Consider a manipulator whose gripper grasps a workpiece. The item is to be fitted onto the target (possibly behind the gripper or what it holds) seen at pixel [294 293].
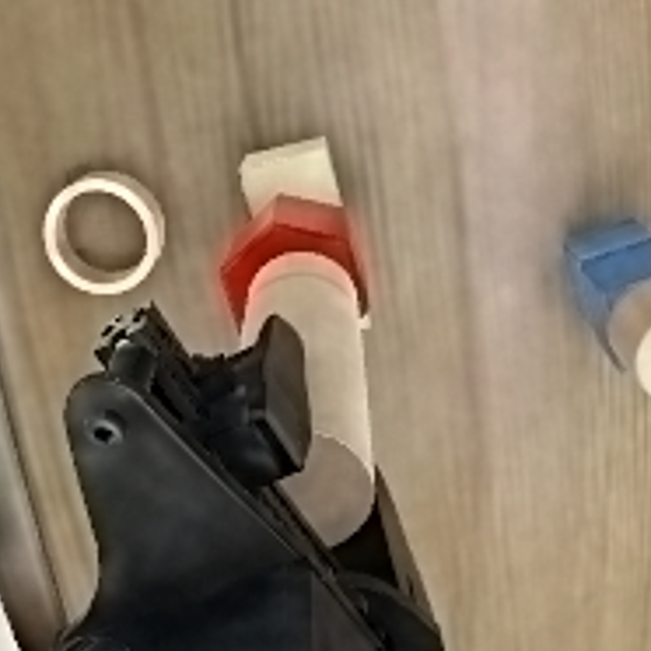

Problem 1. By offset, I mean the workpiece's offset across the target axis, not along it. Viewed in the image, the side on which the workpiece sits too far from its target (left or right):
Right
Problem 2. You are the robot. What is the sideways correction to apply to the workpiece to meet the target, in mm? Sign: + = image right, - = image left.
-2.6 mm
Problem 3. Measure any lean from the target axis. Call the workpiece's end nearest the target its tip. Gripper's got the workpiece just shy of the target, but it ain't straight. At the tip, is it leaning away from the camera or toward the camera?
Toward
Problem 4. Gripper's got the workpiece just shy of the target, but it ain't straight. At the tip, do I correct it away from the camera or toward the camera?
Away
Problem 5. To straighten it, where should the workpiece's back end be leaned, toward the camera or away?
It should be leaned toward the camera.
